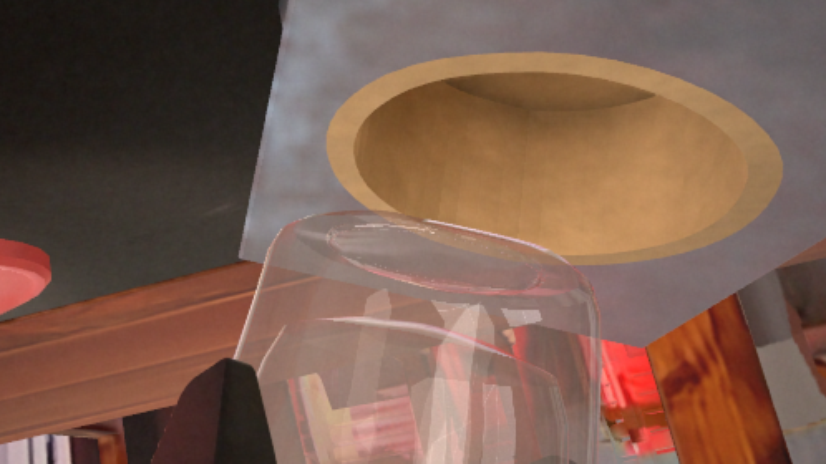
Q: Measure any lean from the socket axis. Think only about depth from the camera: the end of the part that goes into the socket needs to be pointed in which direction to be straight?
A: Away from the camera
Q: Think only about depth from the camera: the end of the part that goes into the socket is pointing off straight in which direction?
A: Toward the camera
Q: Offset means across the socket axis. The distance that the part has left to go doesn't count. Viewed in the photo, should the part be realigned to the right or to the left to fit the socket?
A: Right
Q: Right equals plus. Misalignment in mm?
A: -13.4 mm
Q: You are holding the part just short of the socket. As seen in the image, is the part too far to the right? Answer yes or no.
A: No
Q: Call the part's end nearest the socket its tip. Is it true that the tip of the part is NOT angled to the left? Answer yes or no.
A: yes
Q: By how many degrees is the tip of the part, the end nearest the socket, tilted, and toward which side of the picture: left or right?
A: 3° to the right
